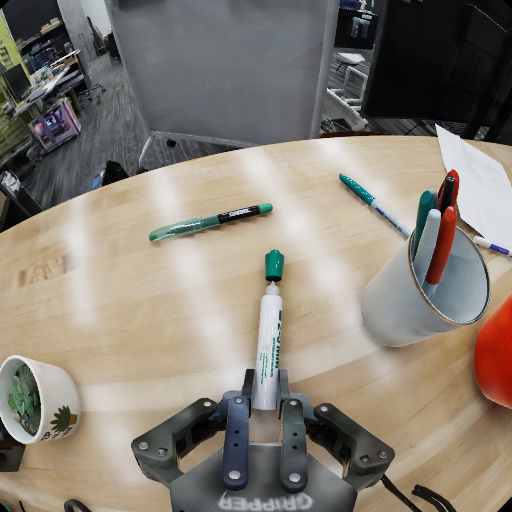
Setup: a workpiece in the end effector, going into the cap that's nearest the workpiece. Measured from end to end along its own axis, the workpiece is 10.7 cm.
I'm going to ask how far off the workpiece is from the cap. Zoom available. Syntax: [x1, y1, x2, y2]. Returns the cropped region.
[230, 230, 330, 330]
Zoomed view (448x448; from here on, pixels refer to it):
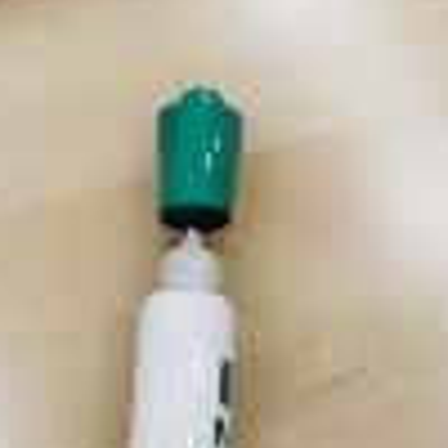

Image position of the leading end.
[193, 229]

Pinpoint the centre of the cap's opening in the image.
[195, 218]

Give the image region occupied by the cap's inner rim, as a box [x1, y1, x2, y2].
[160, 204, 230, 231]

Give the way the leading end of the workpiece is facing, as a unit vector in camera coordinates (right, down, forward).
[0.08, -0.88, 0.47]

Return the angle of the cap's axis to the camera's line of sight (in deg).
67

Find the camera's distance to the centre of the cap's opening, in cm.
21.4 cm

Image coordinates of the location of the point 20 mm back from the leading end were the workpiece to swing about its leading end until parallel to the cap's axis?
[187, 328]

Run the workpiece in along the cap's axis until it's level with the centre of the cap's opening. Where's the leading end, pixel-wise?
[193, 216]

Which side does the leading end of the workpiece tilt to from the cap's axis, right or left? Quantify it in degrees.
0°

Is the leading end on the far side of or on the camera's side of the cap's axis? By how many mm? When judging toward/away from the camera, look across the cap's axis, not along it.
Hard to tell from this view: somewhere between 5 mm to the camera's side and 5 mm to the far side. A closer look or another angle would help.
